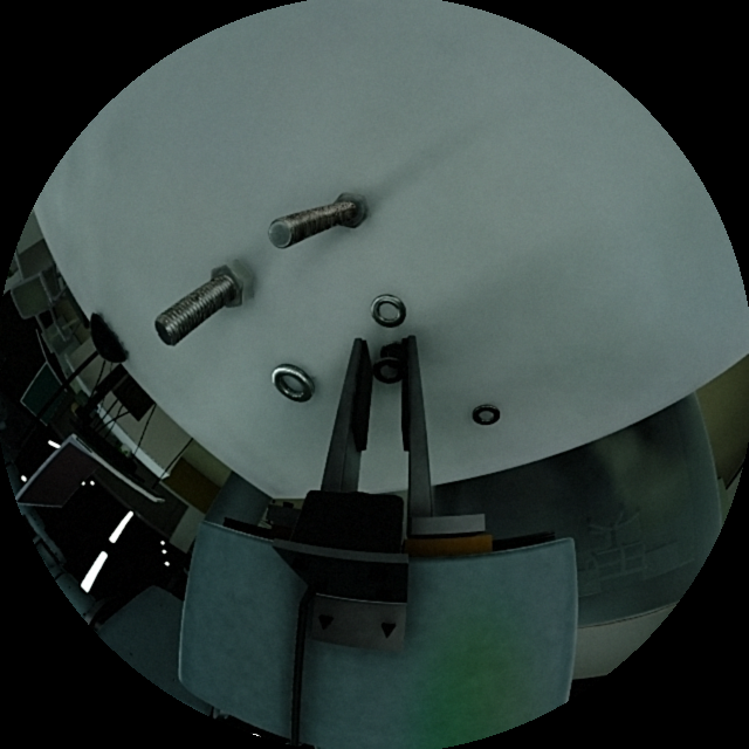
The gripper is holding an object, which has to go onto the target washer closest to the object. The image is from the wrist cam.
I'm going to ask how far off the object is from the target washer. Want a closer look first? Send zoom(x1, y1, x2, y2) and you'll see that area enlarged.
zoom(330, 320, 450, 440)
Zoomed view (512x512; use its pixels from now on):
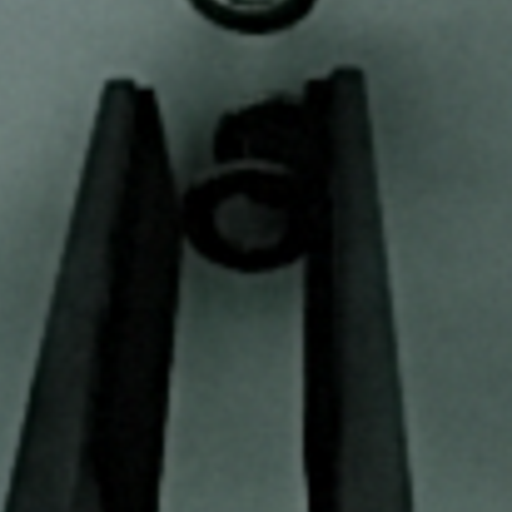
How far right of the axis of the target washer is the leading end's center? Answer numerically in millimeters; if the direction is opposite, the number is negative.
-1.1
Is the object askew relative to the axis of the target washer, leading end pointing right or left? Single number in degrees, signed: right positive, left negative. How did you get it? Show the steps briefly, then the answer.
Leading end at (250, 213)
10 mm back along its center line: (247, 261)
If it were straight, that would be at (233, 259)
The difference has a component of 13.8 px right
At about 7.39 px/mm, that's 13.8 / 7.39 = 1.9 mm
Its back end leans asin(1.9 / 10) = 11° that way, so its leading end points left
Answer: -11
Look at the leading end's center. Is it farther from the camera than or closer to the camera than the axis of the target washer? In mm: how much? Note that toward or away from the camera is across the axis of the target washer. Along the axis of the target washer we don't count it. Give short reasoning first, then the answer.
Leading end at (250, 213), target washer at (280, 156)
Gap along the axis ≈ 4.3 mm
Pushed straight on, it lands at (257, 194)
Its miss has a component of 43.6 px farther from the camera
Scale that way ≈ 5.4 px/mm
Offset = 43.6 / 5.4 = 8.1 mm
Answer: Farther, 8.1 mm
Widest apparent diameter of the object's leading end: 138 px
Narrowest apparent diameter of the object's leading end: 104 px
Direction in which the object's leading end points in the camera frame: [0.09, -0.66, 0.74]
